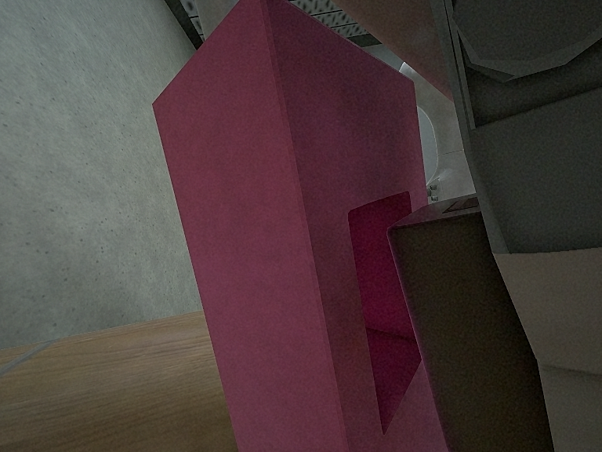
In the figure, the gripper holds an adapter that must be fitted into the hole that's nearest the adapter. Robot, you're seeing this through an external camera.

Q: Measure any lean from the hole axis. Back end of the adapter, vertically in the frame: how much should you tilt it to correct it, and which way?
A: 7°, down
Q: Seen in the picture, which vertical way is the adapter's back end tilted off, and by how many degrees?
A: Up, 7°
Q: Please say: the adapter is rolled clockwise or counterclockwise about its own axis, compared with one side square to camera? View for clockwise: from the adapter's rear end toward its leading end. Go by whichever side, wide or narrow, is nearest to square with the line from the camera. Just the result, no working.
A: Counterclockwise
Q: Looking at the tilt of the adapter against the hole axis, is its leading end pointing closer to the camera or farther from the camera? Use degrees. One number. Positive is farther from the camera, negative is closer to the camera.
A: 3
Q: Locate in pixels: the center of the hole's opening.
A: (398, 294)
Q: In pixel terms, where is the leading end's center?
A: (429, 310)
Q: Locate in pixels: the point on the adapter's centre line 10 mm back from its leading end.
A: (485, 312)
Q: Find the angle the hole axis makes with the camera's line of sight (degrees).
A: 69
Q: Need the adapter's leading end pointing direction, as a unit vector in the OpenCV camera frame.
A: [-0.71, 0.18, 0.67]
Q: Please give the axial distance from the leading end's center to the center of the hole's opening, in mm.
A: 7
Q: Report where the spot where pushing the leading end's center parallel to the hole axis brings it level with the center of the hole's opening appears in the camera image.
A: (398, 304)
